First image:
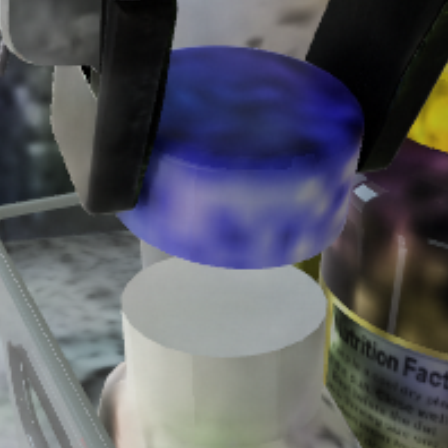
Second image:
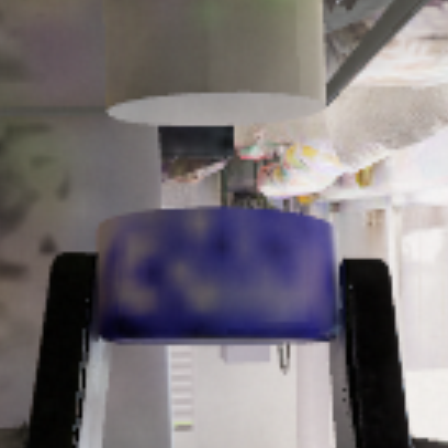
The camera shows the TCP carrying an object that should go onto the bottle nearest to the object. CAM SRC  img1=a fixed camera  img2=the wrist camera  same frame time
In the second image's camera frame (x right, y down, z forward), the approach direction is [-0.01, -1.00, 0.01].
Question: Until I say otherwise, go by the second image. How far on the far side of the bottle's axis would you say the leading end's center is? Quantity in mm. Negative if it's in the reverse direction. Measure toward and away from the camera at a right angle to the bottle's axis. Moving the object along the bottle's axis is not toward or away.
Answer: 0.1

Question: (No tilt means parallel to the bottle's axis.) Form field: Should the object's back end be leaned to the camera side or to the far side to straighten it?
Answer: The back end should be leaned 10° to the far side.

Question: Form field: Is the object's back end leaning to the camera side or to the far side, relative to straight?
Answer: The back end leans 10° to the camera side.

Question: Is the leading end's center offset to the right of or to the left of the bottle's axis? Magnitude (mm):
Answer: left, 0.1 mm

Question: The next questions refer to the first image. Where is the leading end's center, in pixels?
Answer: x=225, y=196

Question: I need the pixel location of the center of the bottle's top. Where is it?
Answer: x=223, y=297

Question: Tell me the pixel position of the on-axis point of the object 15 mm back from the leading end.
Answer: x=236, y=111

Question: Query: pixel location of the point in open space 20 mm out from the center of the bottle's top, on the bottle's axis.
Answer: x=225, y=189

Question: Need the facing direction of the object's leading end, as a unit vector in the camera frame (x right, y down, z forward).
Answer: [-0.03, 0.77, 0.63]

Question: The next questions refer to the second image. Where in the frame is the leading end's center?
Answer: x=216, y=229

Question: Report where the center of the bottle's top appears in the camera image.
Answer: x=215, y=112

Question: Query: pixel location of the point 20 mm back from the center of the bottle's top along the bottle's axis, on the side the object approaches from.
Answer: x=216, y=238

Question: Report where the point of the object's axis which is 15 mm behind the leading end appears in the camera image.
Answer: x=216, y=324

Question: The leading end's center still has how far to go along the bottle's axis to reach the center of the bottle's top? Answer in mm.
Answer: 18.7 mm

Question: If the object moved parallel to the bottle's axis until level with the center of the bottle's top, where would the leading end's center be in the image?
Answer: x=214, y=112

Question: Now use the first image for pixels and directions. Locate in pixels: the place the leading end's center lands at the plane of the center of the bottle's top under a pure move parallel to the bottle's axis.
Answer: x=223, y=297

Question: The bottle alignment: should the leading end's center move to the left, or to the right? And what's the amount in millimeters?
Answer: 0.0 mm

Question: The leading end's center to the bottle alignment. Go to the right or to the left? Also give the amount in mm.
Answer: 0.0 mm
